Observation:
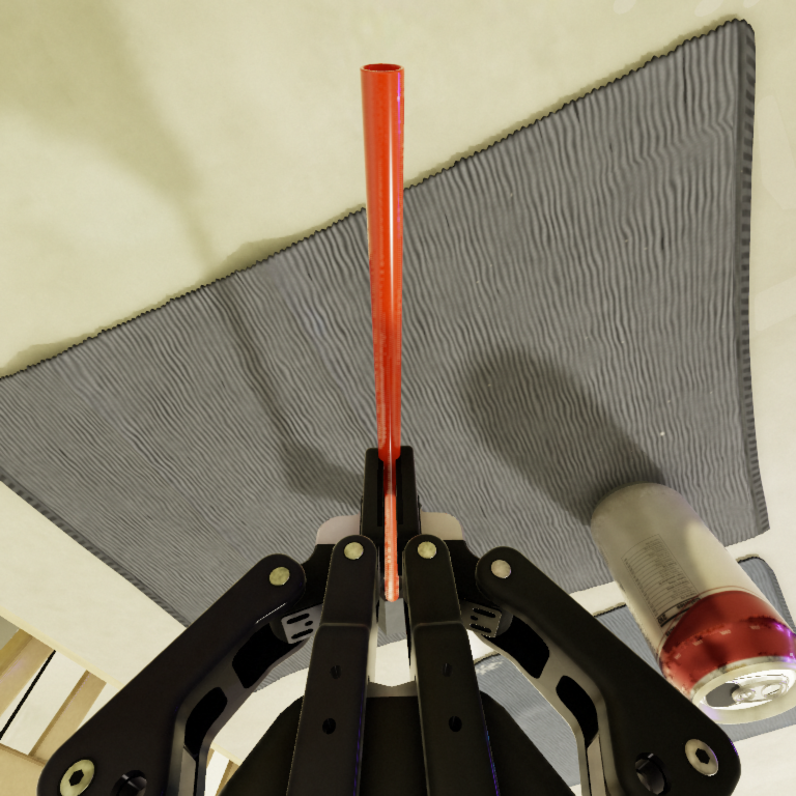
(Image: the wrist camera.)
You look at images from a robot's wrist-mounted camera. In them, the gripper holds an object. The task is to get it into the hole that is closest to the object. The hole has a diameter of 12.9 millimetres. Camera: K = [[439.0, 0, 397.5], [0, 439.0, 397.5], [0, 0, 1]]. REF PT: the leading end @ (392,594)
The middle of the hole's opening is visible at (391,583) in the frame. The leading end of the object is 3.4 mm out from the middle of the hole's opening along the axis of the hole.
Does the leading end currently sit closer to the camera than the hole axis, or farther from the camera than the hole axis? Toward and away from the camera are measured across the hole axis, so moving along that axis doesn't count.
Closer

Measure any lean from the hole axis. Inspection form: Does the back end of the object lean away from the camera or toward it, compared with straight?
The back end leans 15° toward the camera.

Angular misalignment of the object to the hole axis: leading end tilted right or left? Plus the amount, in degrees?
0 degrees

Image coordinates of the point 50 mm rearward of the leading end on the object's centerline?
(391,553)

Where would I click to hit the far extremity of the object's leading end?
(391,587)

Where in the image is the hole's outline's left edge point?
(380,584)

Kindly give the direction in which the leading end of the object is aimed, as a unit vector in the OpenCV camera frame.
[0.00, 0.70, 0.72]

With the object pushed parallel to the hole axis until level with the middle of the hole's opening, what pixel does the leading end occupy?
(392,598)

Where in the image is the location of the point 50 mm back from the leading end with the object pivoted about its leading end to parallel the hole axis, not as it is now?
(389,529)

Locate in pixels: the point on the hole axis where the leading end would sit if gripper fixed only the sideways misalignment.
(391,579)
